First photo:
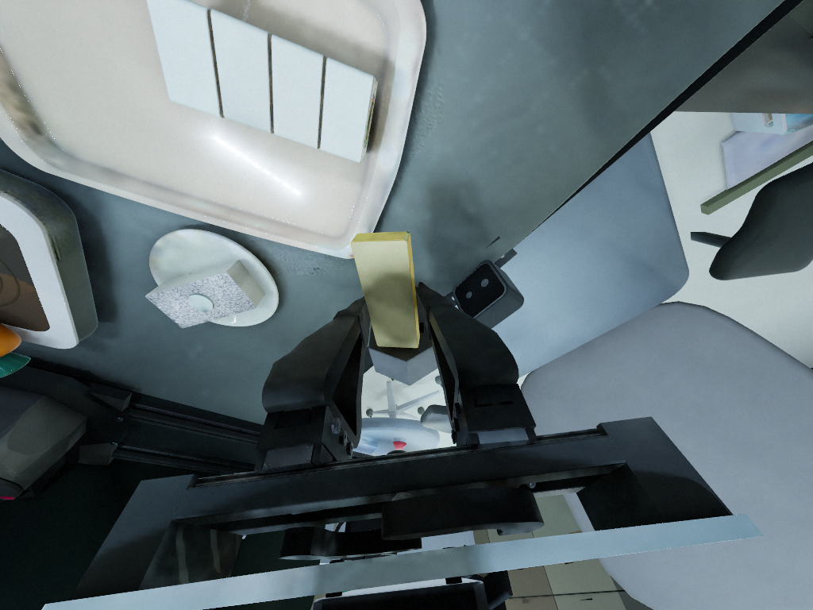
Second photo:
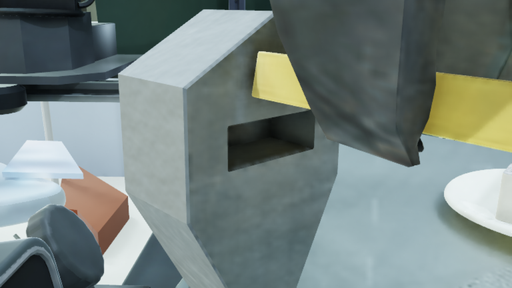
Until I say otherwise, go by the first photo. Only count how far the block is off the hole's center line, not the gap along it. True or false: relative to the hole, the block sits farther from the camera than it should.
False
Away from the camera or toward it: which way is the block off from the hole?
toward
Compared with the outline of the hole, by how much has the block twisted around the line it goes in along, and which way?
Clockwise, 11°.
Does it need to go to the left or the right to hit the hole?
right
